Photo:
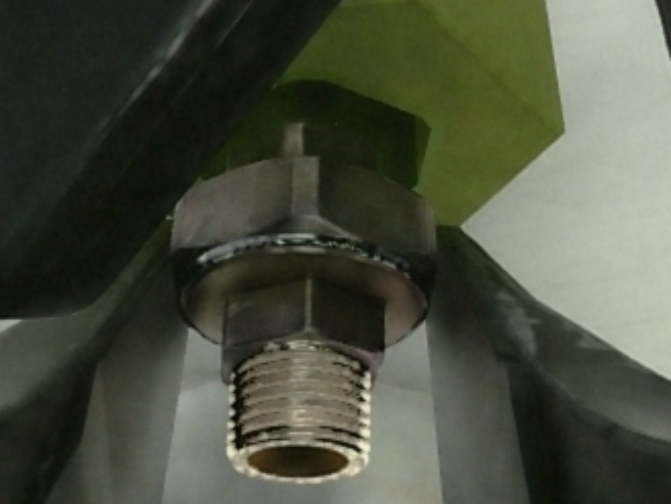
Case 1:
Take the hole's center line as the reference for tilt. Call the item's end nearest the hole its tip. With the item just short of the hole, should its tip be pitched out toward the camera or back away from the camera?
Out toward the camera
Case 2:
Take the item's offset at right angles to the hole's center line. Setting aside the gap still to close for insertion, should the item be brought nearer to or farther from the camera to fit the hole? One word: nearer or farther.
farther
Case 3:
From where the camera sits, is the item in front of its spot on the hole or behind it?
in front
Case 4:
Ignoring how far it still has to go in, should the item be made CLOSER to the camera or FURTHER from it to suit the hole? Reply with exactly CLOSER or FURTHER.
FURTHER
